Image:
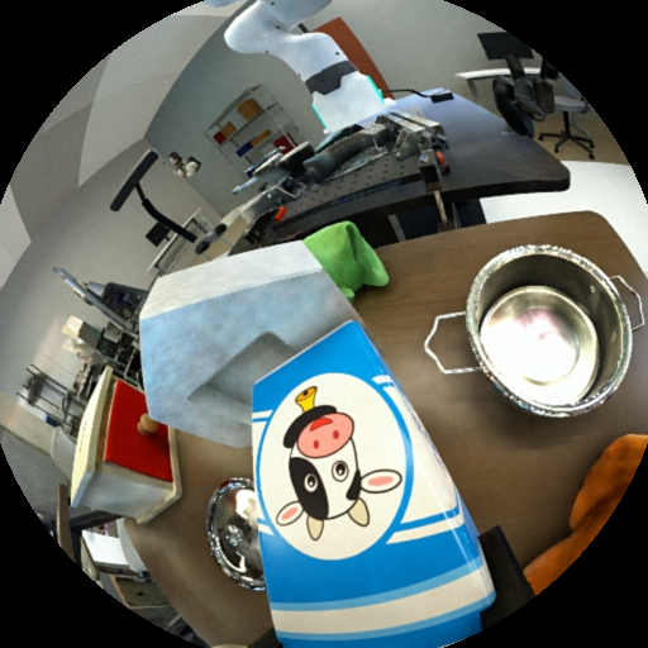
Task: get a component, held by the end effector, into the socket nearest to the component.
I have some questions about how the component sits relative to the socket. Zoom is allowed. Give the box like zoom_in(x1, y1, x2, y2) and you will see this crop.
zoom_in(140, 140, 540, 540)
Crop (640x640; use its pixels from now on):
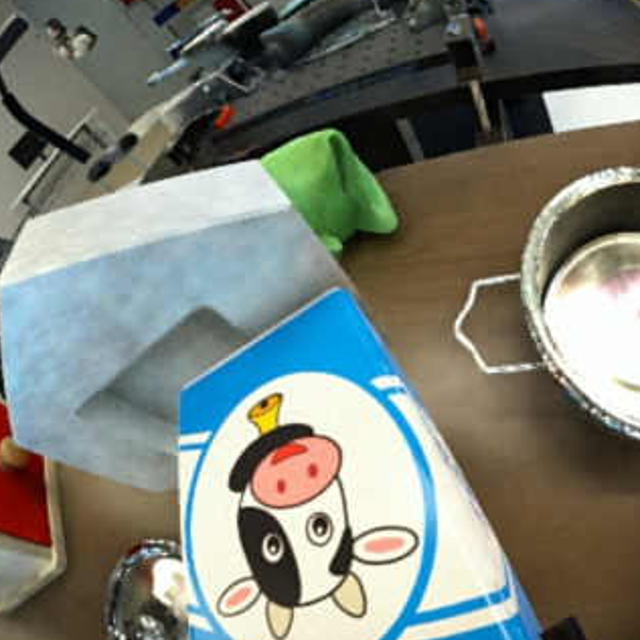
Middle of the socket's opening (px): (197, 403)
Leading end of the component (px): (304, 387)
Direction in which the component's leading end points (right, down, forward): [-0.20, -0.54, 0.82]
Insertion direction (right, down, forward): [-0.33, -0.61, 0.72]
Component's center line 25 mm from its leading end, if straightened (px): (352, 488)
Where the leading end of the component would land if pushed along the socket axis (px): (297, 372)

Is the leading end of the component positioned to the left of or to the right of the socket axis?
Right

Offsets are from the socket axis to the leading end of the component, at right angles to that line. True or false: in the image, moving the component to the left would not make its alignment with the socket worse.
True

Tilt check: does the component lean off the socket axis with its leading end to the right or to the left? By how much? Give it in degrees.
Right, 7°

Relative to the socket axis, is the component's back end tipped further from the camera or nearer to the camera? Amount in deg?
Nearer, 7°
